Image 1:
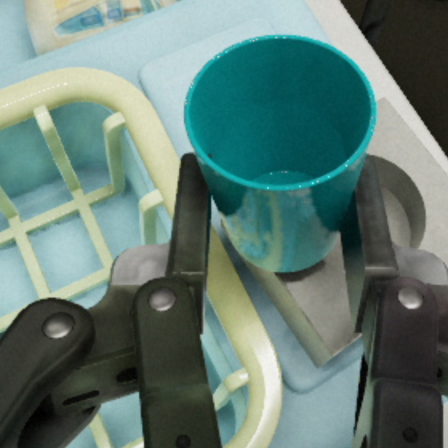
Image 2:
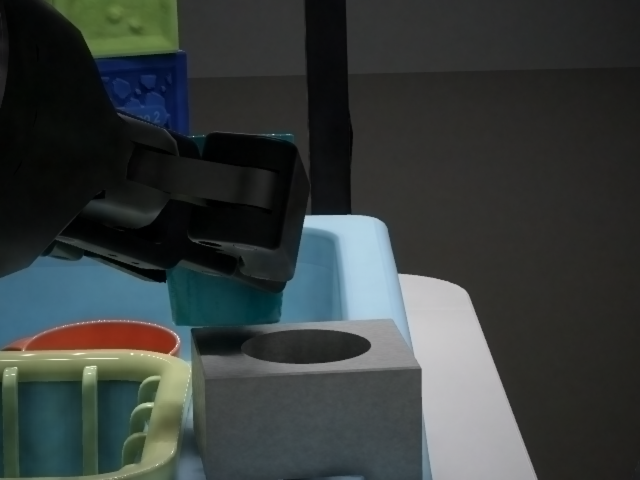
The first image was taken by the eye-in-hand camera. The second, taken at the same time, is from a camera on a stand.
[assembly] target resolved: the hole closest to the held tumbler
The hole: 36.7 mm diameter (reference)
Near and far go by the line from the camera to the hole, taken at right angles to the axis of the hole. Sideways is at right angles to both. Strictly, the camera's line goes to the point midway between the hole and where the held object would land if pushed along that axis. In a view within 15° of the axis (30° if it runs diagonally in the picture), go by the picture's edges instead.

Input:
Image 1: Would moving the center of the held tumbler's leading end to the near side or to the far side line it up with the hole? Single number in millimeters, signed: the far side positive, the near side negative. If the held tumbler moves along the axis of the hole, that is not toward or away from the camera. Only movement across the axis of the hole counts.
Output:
+13.7
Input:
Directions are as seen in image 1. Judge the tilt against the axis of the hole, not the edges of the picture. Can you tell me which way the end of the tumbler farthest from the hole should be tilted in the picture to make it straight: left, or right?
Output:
Right
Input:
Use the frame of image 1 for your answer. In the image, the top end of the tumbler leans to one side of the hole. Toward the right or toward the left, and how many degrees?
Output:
Toward the left, 10°
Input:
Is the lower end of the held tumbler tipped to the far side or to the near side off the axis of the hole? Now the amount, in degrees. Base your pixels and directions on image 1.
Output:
near side, 7°
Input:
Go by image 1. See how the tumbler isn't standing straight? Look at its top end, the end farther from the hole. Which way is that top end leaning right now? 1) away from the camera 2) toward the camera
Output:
1
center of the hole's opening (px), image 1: (363,212)
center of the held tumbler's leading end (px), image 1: (284,220)
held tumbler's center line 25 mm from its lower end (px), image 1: (282,173)
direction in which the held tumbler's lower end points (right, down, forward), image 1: [-0.02, 0.56, 0.83]
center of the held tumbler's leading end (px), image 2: (226,323)
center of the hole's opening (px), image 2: (306,346)
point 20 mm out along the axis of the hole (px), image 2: (304,277)
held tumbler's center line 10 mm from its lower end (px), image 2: (225,288)
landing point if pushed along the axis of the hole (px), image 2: (227,341)
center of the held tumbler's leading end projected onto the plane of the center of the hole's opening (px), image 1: (282,226)
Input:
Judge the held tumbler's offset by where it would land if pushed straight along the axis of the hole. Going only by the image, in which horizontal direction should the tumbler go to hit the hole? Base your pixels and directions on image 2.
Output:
Rightward
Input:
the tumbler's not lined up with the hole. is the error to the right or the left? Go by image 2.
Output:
to the left
